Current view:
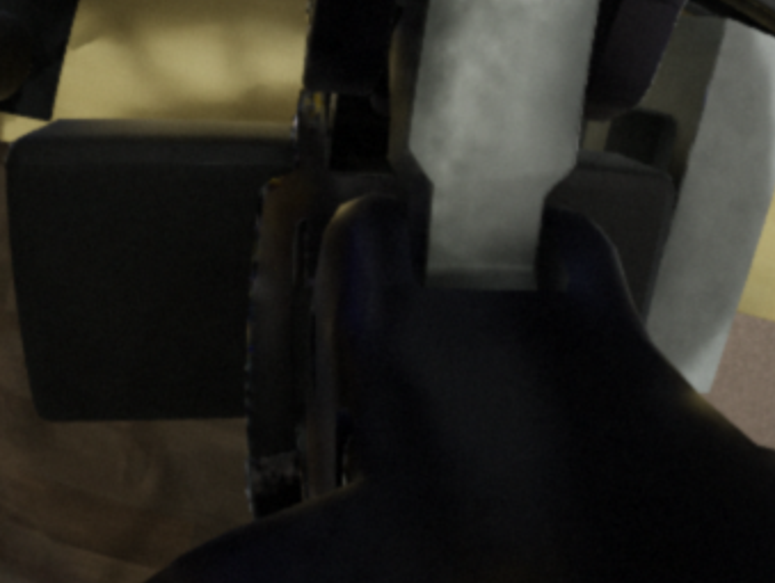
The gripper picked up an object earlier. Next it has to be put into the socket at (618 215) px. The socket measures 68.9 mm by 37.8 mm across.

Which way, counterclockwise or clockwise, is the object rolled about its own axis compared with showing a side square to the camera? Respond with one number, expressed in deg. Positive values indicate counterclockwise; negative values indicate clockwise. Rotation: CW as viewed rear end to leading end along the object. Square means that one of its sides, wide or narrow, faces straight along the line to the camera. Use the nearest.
-19

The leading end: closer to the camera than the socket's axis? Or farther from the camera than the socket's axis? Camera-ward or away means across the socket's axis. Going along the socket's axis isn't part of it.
closer

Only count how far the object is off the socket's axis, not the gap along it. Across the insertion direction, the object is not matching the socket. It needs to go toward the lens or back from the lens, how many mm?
Back from the lens, 14.6 mm.

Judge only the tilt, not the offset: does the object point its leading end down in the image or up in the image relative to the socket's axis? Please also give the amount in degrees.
3° up

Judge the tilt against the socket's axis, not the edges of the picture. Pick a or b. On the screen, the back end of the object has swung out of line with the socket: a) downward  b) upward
a

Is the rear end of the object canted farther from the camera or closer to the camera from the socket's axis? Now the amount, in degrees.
0°
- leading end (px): [629, 273]
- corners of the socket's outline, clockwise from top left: [616, 100], [681, 117], [619, 342], [566, 295]
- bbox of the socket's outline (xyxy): [566, 100, 681, 342]
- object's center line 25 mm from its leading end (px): [551, 271]
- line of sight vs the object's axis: 57°
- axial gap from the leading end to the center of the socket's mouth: 2.7 mm
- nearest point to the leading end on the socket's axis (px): [610, 214]
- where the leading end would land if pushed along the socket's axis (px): [637, 273]
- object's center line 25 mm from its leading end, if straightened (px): [552, 265]
